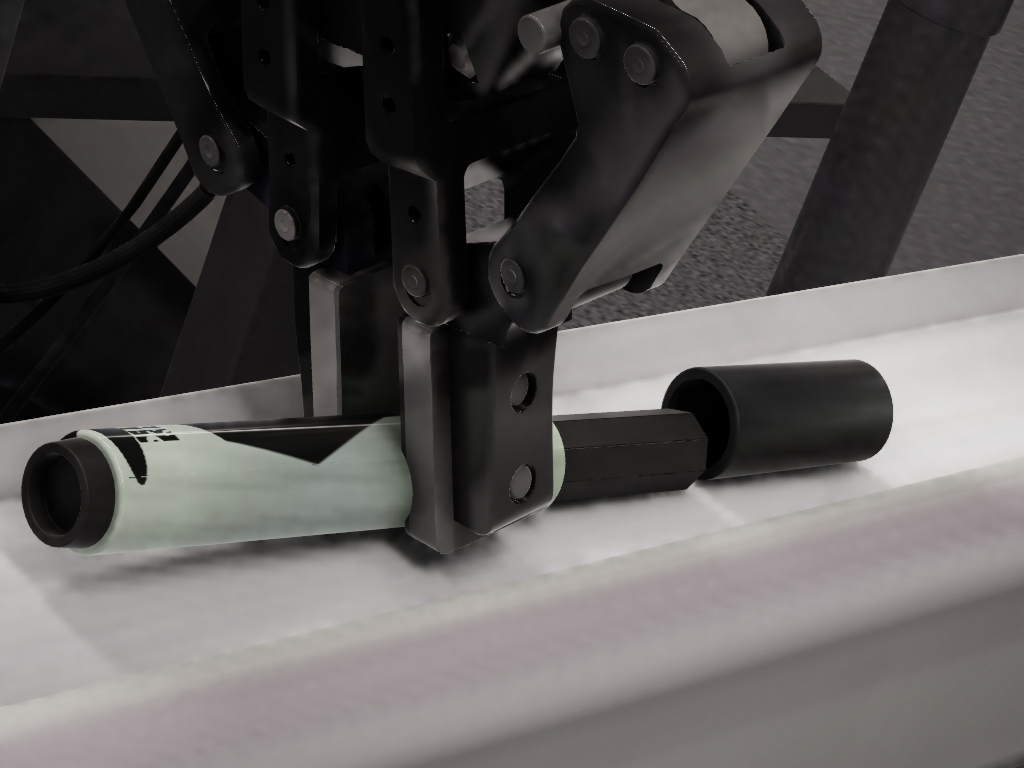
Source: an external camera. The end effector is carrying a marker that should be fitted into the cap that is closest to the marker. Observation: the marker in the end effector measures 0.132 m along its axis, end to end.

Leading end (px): (677, 449)
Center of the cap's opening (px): (697, 423)
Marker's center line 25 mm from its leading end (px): (575, 456)
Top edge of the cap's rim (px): (693, 378)
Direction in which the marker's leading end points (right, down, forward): [0.68, -0.03, 0.73]
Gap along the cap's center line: 4.2 mm
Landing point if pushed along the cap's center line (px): (695, 447)
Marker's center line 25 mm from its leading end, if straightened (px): (564, 459)

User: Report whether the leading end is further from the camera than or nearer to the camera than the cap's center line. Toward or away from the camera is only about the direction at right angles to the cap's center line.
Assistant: Further

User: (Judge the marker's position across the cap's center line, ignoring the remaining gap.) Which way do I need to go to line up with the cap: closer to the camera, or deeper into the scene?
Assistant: Closer to the camera.

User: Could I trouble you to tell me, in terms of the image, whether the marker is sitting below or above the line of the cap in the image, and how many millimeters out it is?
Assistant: Below, 3.8 mm

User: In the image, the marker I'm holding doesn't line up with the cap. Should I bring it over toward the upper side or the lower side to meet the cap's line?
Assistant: upper

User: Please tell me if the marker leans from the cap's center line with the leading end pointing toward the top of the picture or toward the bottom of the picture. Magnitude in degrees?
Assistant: 1° down

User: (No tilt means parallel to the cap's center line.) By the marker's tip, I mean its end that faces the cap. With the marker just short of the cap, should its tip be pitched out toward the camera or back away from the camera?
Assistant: Out toward the camera

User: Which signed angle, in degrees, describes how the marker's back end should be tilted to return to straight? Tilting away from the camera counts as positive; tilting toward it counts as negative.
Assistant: +6°
